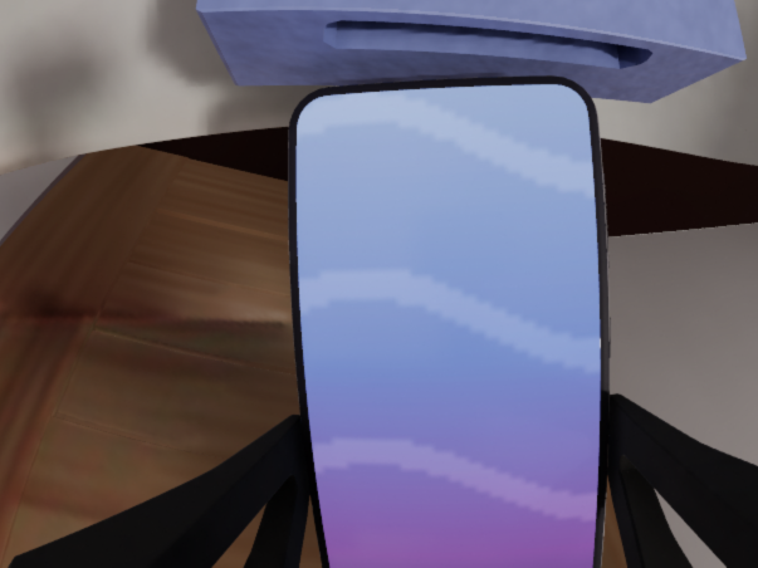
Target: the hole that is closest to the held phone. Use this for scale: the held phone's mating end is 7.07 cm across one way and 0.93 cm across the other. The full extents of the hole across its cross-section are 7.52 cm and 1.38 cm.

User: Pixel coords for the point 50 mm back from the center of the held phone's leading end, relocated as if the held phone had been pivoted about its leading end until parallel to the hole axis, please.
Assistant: (448,305)
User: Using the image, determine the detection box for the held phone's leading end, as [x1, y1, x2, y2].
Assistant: [310, 72, 570, 92]
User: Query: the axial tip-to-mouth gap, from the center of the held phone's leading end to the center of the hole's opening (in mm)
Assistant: 5.5 mm
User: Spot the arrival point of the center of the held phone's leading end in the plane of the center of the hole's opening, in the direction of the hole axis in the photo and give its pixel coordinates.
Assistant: (440,58)
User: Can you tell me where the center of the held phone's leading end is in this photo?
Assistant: (441,80)
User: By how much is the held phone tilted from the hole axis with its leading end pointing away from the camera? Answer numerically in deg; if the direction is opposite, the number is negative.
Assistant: 0
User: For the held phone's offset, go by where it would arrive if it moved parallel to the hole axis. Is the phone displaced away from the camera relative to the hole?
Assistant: Yes
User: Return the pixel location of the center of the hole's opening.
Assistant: (501,44)
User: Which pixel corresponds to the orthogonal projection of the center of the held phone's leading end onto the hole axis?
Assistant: (502,67)
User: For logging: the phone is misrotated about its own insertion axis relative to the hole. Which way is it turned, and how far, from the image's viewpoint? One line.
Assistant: counterclockwise 15 degrees
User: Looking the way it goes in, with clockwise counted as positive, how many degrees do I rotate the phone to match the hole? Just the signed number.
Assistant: +15
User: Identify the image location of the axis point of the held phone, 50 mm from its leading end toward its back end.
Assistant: (448,305)
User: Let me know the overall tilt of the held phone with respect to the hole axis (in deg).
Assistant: 0 deg
